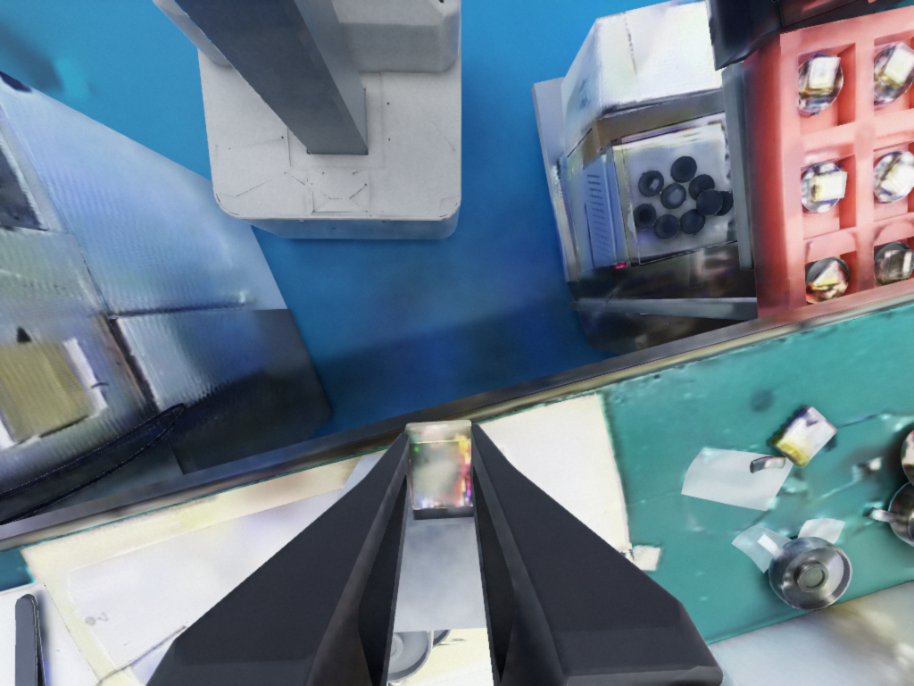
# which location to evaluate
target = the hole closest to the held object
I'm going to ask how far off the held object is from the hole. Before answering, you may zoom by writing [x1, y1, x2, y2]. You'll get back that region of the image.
[360, 380, 530, 550]
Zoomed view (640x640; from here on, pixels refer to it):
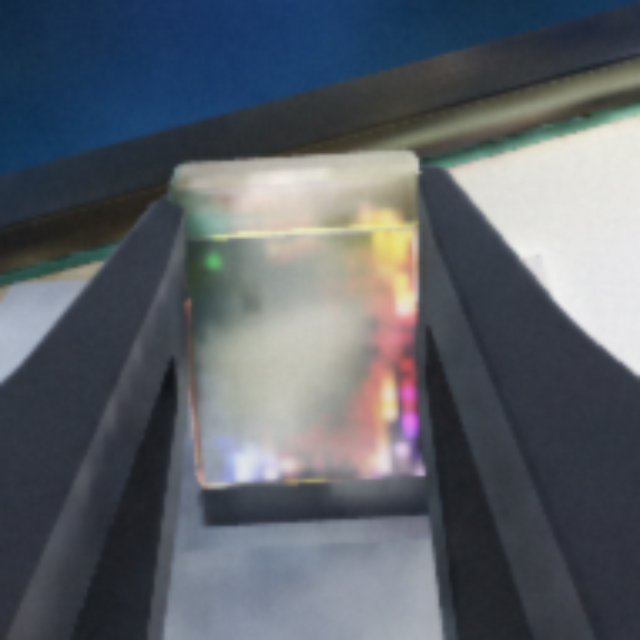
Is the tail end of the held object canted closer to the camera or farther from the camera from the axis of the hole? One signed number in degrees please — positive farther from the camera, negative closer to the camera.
-1
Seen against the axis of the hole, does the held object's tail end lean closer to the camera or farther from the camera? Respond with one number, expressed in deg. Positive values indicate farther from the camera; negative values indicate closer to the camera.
-1
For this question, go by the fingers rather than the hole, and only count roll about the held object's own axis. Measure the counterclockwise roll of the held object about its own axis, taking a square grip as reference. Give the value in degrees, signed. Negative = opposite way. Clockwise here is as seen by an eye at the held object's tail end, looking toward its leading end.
-2
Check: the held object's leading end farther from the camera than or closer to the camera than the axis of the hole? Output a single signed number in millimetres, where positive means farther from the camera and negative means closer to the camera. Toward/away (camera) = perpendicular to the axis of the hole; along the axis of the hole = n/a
2
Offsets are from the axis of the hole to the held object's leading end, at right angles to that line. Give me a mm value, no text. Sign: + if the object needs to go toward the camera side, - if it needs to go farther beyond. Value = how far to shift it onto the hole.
2
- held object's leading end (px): [317, 470]
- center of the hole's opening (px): [320, 499]
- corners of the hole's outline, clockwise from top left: [199, 485], [443, 472], [447, 514], [190, 528]
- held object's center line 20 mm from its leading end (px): [303, 289]
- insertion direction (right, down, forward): [0.06, 0.99, 0.14]
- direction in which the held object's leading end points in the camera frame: [0.06, 0.99, 0.16]
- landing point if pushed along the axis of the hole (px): [318, 487]
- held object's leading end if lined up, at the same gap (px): [319, 482]
